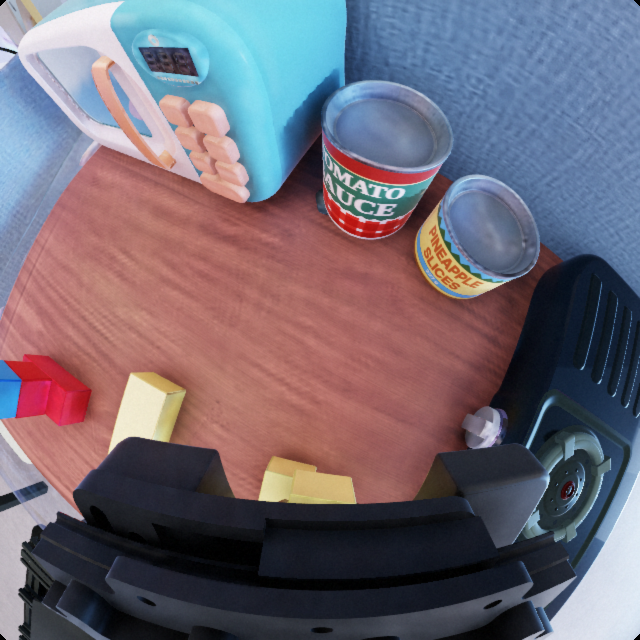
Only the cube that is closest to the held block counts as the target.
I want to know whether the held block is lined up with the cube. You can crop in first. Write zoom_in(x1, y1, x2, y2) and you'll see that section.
zoom_in(220, 390, 410, 580)
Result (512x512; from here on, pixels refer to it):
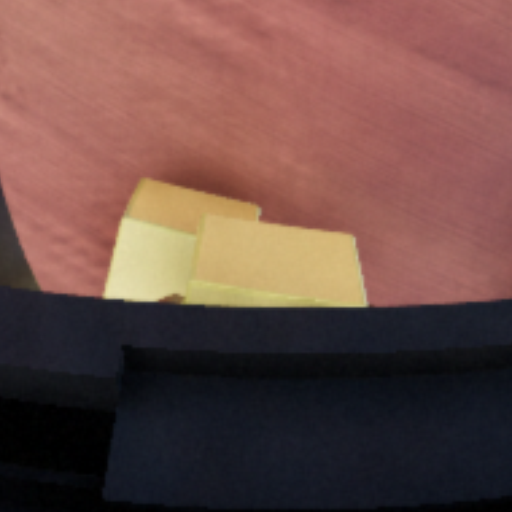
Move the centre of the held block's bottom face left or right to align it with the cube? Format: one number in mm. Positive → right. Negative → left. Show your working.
Leading end at (265, 284), cube at (174, 294)
Gap along the axis ≈ 5.3 mm
Pushed straight on, it lands at (264, 274)
Its miss has a component of 87.2 px right
Scale that way ≈ 4.87 px/mm
Offset = 87.2 / 4.87 = 17.9 mm
Final answer: -17.9
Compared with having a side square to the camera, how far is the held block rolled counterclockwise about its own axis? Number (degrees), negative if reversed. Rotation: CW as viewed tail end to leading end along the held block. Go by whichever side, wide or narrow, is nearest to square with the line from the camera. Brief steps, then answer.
Across its leading end, its midline runs from (188, 272) to (340, 293)
Square to the camera, that would run from (187, 282) to (342, 283)
So it's rolled about 9° clockwise
Final answer: -9
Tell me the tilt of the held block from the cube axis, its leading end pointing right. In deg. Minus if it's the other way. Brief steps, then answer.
Leading end at (265, 284)
10 mm back along its center line: (264, 308)
If it were straight, that would be at (265, 305)
The difference has a component of 0.0 px right
At about 5.32 px/mm, that's 0.0 / 5.32 = 0.0 mm
Its tail end leans asin(0.0 / 10) = 0° that way
Final answer: 0
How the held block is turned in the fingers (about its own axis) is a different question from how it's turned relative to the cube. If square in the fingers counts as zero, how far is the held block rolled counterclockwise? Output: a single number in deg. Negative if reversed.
-8
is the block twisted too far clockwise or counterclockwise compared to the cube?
counterclockwise
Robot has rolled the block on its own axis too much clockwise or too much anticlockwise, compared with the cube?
anticlockwise
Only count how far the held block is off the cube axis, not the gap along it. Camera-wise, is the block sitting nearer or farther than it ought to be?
nearer
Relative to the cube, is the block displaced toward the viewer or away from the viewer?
Toward the viewer
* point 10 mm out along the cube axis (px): (170, 315)
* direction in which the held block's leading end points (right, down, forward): [0.00, 0.06, 1.00]
